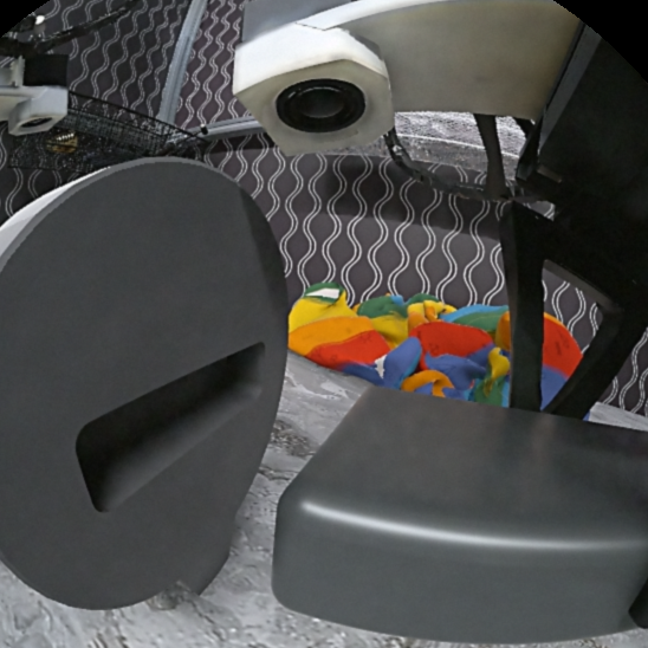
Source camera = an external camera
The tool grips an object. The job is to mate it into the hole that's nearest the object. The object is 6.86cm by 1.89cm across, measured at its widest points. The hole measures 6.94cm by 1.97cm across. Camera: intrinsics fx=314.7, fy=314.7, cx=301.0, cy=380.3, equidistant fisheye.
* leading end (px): (335, 452)
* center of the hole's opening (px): (199, 407)
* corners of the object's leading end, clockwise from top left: (364, 385), (356, 440), (262, 603), (269, 491)
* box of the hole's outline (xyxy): [70, 339, 266, 520]
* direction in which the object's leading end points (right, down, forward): [-0.94, -0.15, 0.30]
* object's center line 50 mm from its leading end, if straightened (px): (557, 503)
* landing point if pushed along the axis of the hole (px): (194, 408)
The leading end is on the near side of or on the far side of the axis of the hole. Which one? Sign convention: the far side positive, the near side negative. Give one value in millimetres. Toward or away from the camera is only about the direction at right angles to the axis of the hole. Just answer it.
-2
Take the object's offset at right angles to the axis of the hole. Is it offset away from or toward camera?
Toward
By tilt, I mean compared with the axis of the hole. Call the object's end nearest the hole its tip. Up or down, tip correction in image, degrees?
Up 4°
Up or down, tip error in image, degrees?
Down 4°
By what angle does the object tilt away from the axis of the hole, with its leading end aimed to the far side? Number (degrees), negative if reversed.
1
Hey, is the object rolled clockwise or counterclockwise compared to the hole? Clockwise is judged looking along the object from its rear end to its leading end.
clockwise
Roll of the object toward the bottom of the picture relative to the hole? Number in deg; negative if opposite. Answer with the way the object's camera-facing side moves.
-10
